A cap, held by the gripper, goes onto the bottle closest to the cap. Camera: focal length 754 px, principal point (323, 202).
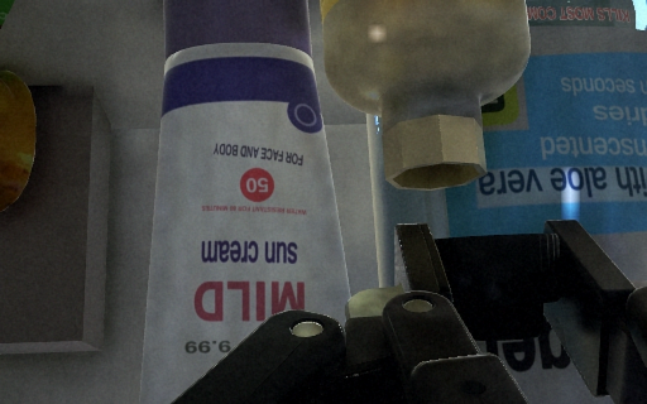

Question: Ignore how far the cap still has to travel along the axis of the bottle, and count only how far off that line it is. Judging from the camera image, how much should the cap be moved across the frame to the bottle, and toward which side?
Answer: 10 mm toward the left
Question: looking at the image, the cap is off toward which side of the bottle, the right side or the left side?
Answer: the right side
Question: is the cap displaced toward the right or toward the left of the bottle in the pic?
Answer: toward the right
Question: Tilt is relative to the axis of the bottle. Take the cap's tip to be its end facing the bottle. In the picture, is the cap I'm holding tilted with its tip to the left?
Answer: No
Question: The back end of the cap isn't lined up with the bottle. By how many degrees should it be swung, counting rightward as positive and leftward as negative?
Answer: +2°
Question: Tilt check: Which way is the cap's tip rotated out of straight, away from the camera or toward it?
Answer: The tip is rotated 9° toward the camera.
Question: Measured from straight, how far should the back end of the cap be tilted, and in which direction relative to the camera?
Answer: 9°, toward the camera
